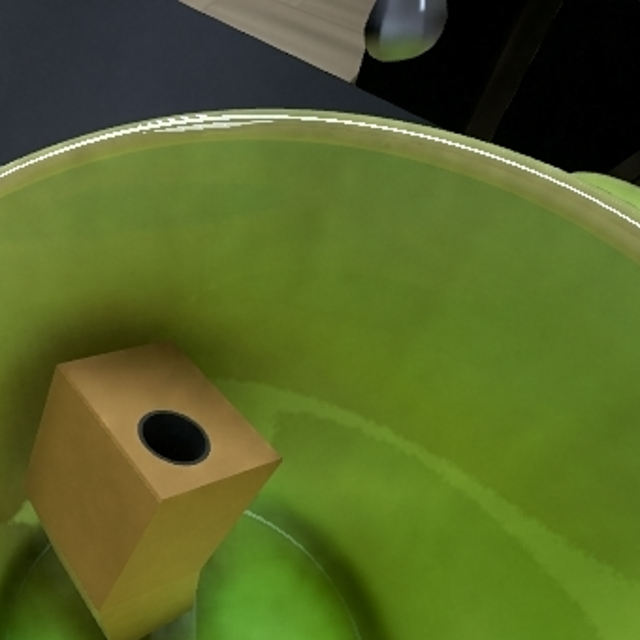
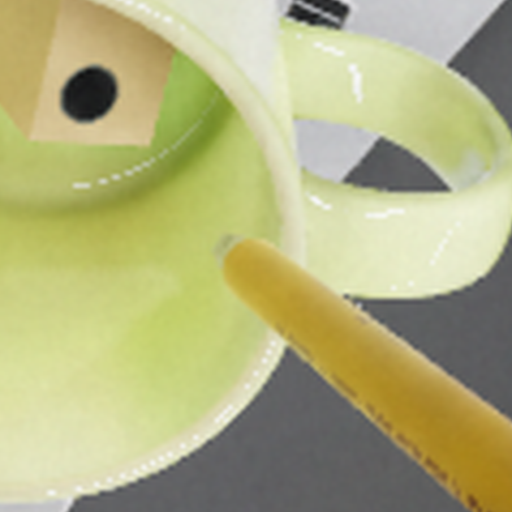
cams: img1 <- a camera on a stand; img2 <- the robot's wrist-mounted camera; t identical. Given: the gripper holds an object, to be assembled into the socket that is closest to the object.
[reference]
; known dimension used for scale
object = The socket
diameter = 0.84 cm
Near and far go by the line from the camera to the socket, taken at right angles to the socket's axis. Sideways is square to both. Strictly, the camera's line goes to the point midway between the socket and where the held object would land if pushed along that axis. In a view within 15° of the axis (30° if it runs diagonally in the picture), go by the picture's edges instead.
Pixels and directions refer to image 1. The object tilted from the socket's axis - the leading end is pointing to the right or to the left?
Right
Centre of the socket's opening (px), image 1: (174, 436)
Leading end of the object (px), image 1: (399, 55)
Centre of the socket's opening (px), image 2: (89, 94)
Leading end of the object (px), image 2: (228, 249)
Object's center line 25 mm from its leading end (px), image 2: (284, 295)
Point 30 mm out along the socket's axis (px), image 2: (176, 191)
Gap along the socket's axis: 43.7 mm
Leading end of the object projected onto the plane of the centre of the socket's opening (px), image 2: (95, 101)
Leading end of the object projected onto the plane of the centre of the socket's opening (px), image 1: (186, 440)
